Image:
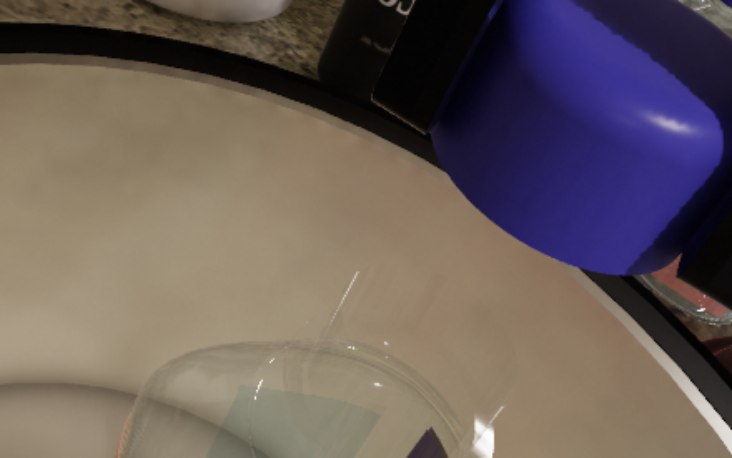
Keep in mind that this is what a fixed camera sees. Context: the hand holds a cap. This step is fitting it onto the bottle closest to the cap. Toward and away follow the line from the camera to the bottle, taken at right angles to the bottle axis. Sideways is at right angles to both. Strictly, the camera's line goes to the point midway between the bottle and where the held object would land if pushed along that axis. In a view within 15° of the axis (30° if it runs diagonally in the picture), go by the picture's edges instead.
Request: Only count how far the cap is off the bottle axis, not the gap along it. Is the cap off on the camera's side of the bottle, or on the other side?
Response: the other side

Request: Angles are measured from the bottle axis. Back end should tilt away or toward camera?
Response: away

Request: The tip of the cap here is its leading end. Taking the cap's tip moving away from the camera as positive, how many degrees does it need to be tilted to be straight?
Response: -5°

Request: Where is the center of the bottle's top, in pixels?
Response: [430, 333]

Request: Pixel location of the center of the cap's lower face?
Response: [555, 169]

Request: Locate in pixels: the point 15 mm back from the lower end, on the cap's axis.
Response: [623, 71]

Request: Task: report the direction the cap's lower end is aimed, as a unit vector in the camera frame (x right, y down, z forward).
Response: [-0.26, 0.75, 0.61]

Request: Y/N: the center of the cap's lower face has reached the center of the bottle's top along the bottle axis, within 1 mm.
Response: no

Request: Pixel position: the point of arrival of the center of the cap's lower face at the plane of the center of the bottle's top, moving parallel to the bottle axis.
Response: [445, 335]

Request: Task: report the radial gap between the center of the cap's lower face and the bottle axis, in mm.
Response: 2.3
